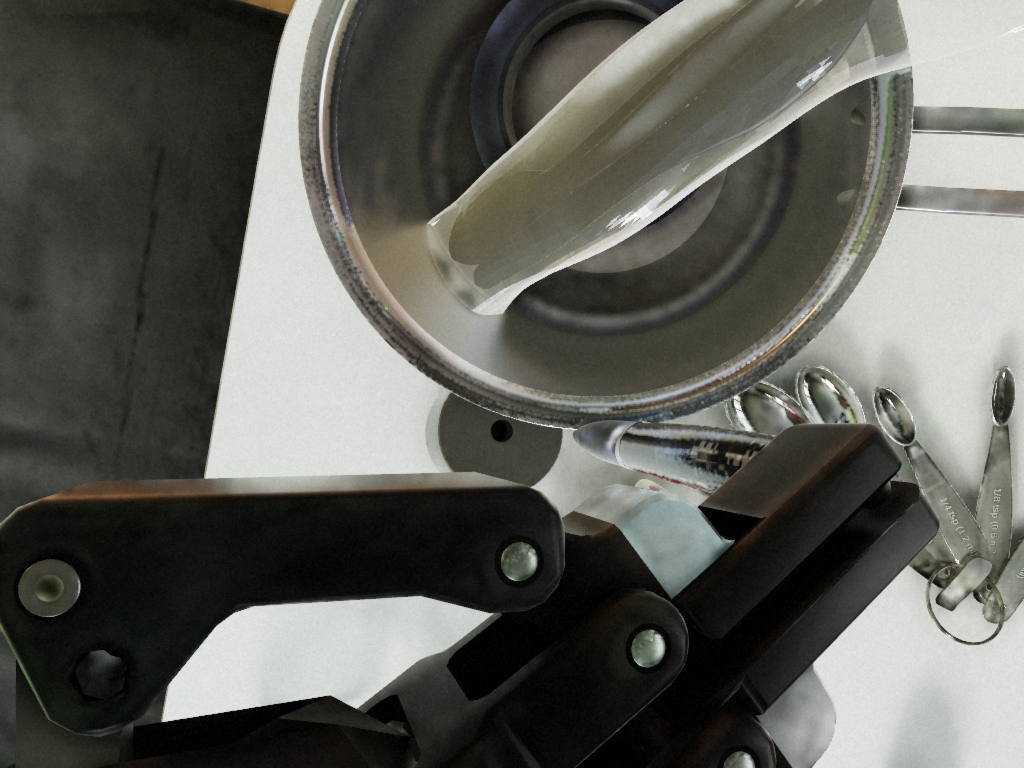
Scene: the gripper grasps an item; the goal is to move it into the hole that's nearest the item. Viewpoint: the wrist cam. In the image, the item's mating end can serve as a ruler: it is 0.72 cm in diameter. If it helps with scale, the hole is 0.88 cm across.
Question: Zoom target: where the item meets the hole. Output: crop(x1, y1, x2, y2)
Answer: crop(430, 340, 630, 540)
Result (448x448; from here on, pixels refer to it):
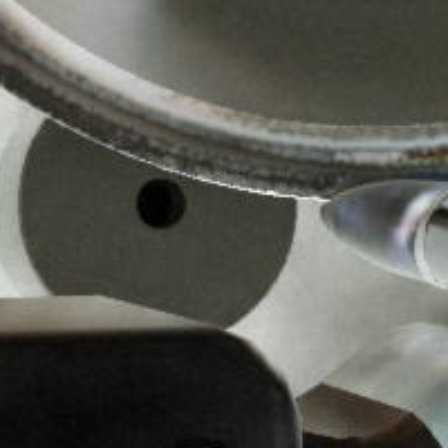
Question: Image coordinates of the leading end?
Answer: (330, 212)
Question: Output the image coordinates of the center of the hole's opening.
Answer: (161, 203)
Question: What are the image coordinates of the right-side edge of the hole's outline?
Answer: (185, 203)
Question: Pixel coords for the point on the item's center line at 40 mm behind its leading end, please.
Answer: (433, 231)
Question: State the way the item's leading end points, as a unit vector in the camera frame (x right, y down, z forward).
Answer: [-0.21, 0.01, 0.98]
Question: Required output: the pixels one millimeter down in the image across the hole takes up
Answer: 5.7
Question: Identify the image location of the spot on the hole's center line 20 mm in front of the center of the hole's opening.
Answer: (189, 200)
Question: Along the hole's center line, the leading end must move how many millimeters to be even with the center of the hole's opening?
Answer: Can't tell exactly when looking along the axis: probably 65 to 98 mm. A look from the side would settle it.
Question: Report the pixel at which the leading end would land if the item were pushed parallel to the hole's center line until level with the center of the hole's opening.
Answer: (192, 223)
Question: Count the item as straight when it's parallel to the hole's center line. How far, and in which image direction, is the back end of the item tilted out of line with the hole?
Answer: 2° to the left
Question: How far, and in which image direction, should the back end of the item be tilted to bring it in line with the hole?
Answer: 2° to the right
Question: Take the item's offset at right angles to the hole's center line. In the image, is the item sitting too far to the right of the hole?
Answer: Yes
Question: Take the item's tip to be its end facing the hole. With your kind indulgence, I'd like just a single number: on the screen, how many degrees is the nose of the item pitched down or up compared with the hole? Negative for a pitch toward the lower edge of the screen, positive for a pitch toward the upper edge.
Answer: +4°
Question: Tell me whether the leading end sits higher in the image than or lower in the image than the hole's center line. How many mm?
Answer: lower, 3 mm
